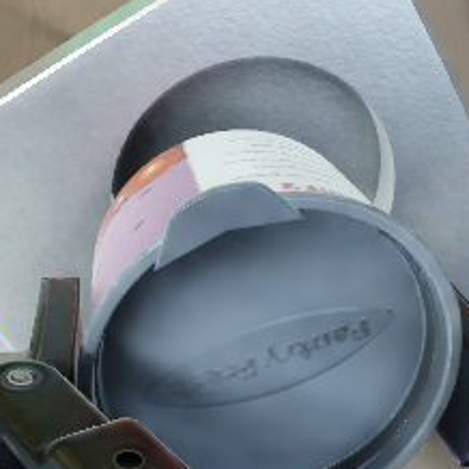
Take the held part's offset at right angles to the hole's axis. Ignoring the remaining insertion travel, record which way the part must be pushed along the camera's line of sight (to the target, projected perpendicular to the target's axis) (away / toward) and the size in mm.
Toward, 9.9 mm
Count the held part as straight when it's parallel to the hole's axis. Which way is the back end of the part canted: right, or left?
It's canted right.
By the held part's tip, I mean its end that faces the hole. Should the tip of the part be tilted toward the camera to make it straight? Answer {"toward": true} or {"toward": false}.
{"toward": true}
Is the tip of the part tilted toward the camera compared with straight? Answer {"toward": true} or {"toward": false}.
{"toward": false}
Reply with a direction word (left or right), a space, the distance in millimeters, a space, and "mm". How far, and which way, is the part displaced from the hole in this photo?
left 9.2 mm
